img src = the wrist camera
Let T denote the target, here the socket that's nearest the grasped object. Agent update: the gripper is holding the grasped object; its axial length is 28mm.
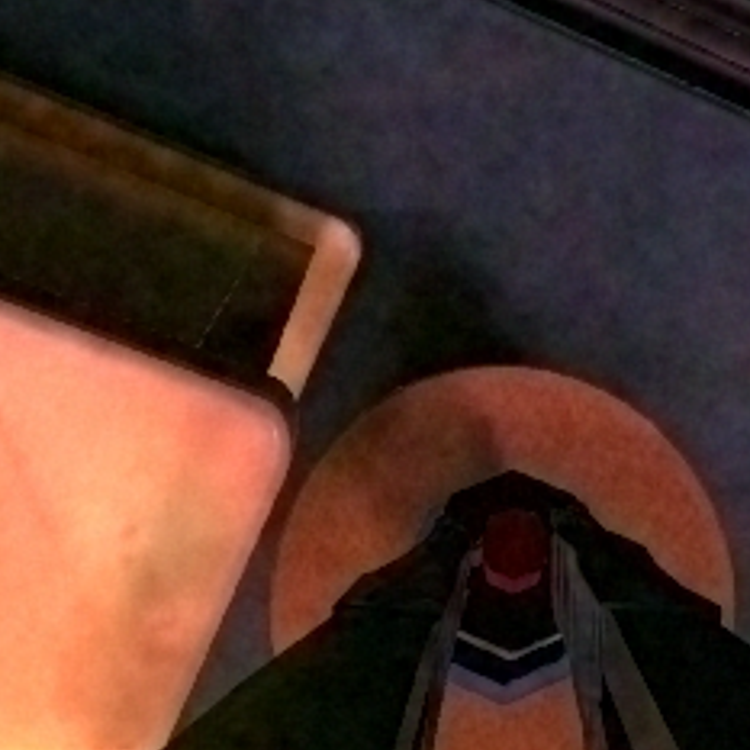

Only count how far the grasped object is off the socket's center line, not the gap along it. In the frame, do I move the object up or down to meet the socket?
down

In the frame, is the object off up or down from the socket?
up

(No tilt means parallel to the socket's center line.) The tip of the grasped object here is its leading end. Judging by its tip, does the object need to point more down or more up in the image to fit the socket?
up

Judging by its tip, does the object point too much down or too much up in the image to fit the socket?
down

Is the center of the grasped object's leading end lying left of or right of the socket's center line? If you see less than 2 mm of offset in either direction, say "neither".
neither

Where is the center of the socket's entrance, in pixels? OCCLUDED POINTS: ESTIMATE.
(504, 587)

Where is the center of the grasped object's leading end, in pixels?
(510, 571)

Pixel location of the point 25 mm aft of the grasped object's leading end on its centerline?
(515, 547)

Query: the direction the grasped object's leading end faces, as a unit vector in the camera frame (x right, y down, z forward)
[-0.03, 0.39, 0.92]

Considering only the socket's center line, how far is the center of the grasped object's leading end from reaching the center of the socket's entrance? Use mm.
Unclear when looking along the axis: about 0 to 15 mm. A look from the side would settle it.

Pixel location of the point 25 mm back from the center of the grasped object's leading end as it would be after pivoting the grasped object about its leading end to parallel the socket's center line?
(517, 555)

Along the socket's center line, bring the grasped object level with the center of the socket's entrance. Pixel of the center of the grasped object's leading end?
(507, 578)

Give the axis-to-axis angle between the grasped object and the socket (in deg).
3 degrees
